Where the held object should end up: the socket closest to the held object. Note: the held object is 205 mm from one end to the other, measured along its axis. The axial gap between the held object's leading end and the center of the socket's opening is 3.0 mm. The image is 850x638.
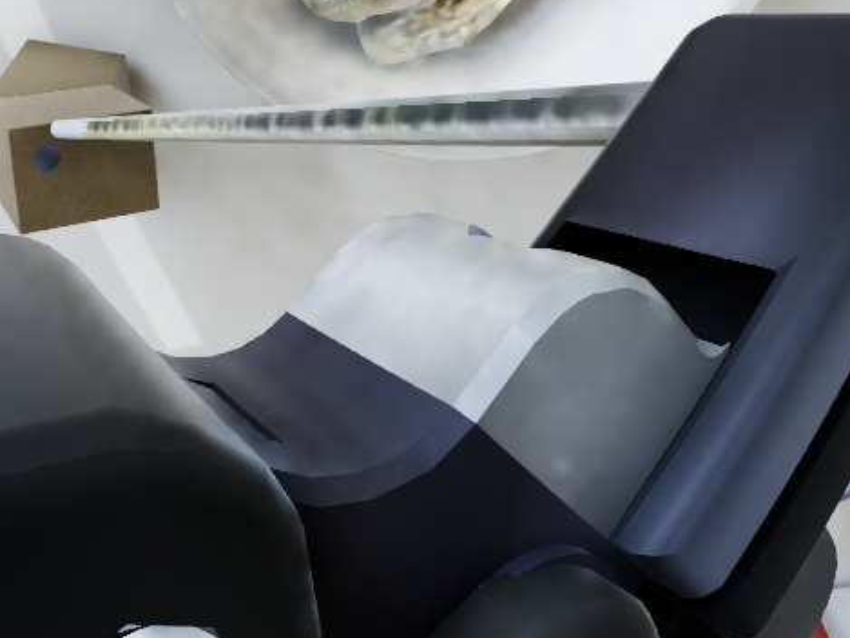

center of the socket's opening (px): (47, 158)
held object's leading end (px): (59, 129)
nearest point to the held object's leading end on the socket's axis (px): (49, 161)
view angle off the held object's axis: 16°
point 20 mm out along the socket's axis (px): (66, 179)
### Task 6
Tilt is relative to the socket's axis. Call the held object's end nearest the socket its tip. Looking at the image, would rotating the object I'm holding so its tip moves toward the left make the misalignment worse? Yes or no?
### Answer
Yes
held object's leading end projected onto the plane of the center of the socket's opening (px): (56, 126)
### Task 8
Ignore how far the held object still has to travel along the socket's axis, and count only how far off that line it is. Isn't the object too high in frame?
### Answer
Yes
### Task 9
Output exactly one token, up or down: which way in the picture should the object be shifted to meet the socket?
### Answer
down
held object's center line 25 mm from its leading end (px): (89, 128)
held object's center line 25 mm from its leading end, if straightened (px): (85, 152)
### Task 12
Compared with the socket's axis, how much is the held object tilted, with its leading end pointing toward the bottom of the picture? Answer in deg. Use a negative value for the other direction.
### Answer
+12
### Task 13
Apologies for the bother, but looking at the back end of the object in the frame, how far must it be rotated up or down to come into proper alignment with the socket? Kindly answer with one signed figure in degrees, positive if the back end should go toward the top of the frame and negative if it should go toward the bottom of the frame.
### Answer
-12°
